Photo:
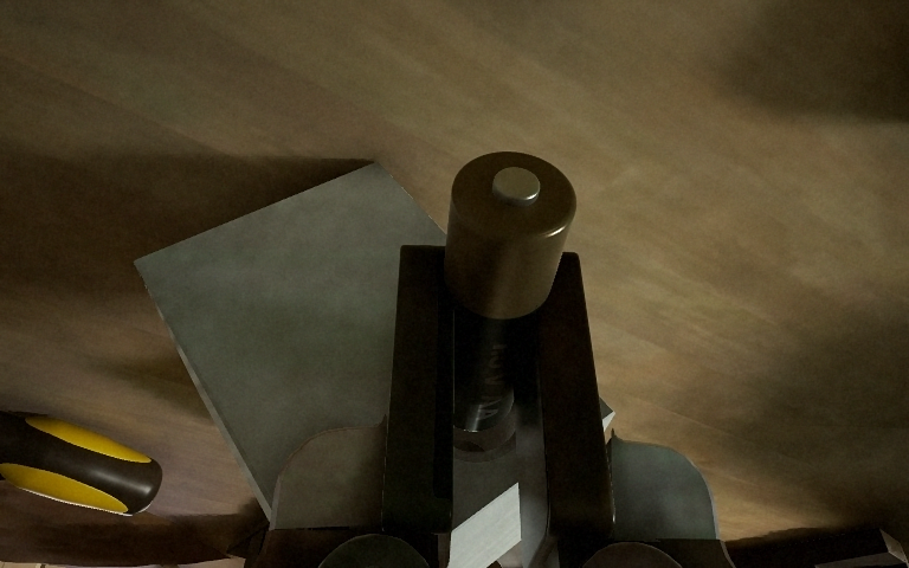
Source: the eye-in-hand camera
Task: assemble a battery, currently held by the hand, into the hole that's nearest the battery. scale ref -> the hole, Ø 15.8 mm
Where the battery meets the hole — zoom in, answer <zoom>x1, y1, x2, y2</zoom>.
<zoom>290, 158, 700, 568</zoom>
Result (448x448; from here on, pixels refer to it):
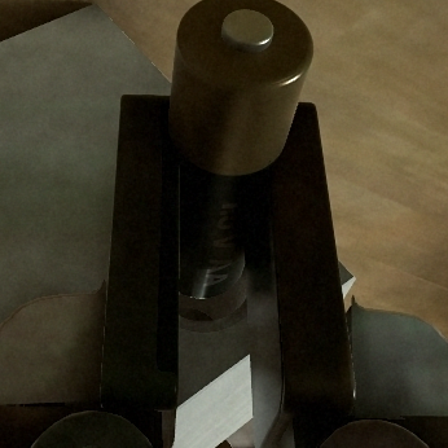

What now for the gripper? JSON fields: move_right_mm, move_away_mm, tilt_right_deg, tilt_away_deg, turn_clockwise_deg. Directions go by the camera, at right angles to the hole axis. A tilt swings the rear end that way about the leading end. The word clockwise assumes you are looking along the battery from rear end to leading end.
{"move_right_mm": 0.8, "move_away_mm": -1.8, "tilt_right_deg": 0, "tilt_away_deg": 1, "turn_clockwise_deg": 0}
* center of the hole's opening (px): [201, 273]
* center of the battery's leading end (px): [198, 259]
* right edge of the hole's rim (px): [250, 284]
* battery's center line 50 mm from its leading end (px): [248, 28]
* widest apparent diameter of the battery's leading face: 90 px
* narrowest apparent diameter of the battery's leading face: 80 px
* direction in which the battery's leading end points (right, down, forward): [-0.08, 0.61, 0.79]

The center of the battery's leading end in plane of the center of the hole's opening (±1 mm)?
yes
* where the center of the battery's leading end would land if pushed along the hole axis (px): [198, 262]
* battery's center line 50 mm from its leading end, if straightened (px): [248, 24]
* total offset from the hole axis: 2 mm
